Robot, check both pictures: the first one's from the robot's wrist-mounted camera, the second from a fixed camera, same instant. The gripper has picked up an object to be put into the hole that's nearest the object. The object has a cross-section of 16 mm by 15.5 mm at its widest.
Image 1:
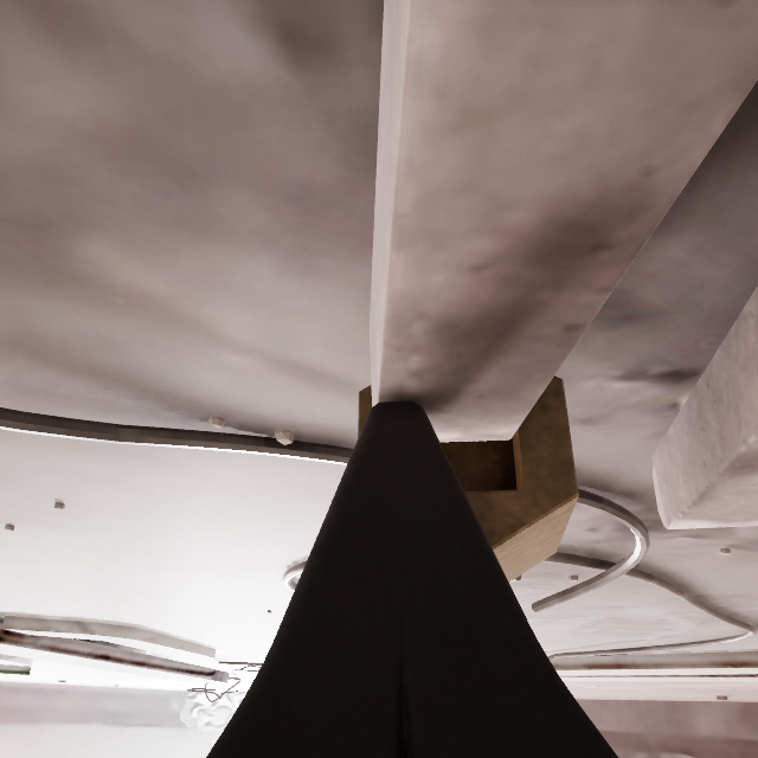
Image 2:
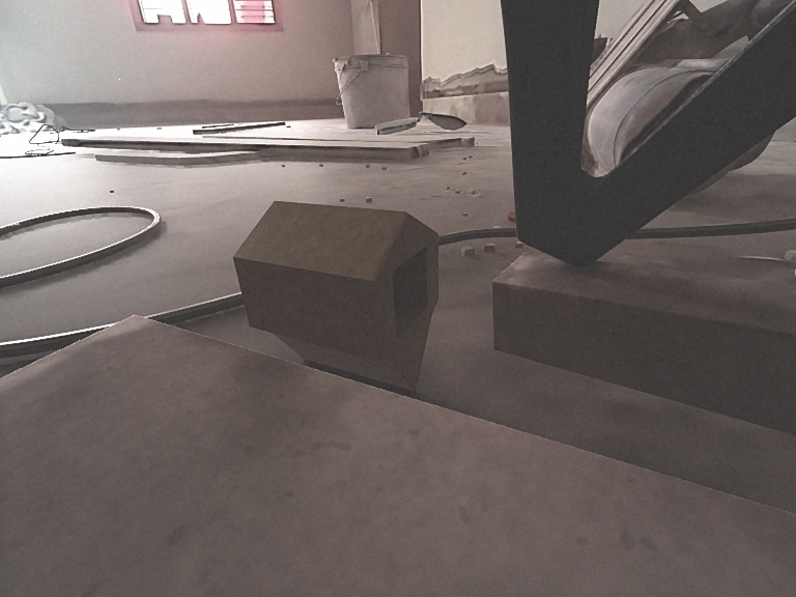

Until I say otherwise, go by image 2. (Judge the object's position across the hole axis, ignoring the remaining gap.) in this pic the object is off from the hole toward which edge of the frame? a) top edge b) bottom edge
a
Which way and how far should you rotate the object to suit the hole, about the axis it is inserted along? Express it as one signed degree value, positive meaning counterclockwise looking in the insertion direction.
-2°
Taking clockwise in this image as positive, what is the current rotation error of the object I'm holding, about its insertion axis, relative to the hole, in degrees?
-2°
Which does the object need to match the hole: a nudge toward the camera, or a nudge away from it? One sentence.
It needs a nudge toward the camera.
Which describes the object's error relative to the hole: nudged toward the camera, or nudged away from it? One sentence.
It's nudged away from the camera.
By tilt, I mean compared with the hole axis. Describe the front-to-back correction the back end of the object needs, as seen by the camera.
Leaning away from the camera
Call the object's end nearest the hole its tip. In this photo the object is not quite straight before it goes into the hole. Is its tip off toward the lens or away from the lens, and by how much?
Away from the lens, 11°
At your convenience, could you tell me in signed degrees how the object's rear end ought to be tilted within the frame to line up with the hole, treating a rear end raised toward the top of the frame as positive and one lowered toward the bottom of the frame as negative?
+2°
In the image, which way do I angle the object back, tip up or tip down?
Tip down
